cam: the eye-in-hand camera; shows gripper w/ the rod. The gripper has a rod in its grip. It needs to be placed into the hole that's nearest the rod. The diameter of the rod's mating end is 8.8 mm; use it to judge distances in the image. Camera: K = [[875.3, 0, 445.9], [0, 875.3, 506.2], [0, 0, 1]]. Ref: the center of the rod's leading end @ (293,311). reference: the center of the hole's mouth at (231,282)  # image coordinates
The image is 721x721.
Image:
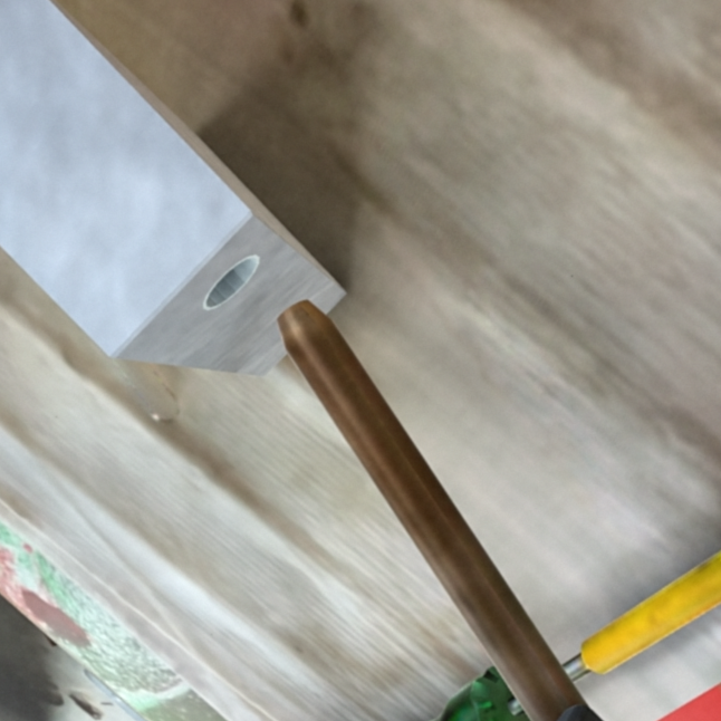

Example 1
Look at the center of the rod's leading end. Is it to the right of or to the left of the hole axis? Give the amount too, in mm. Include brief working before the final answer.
Leading end at (293,311), hole at (231,282)
Gap along the axis ≈ 9.3 mm
Pushed straight in, it lands at (251,268)
Its miss has a component of 24.6 px right
Scale that way ≈ 6.37 px/mm
Offset = 24.6 / 6.37 = 3.9 mm
So: 3.9 mm right
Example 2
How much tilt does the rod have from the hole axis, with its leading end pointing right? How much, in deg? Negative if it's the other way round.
10
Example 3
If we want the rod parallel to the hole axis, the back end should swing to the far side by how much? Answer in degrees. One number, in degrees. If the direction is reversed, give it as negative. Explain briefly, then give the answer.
If it were straight, the rod would be seen about 78° from end-on
It's seen about 74° from end-on
Its back end leans 78 - 74 = 4° to the near side, so its leading end points to the far side
So: 4
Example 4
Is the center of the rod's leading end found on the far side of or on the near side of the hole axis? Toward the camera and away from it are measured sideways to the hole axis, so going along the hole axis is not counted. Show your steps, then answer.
Leading end at (293,311), hole at (231,282)
Gap along the axis ≈ 9.3 mm
Pushed straight in, it lands at (251,268)
Its miss has a component of 3.3 px to the far side
Scale that way ≈ 1.86 px/mm
Offset = 3.3 / 1.86 = 1.8 mm
So: Far side
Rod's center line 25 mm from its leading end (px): (380,442)
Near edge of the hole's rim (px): (224,275)
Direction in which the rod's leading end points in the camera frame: [-0.55, -0.83, 0.00]
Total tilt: 11 degrees
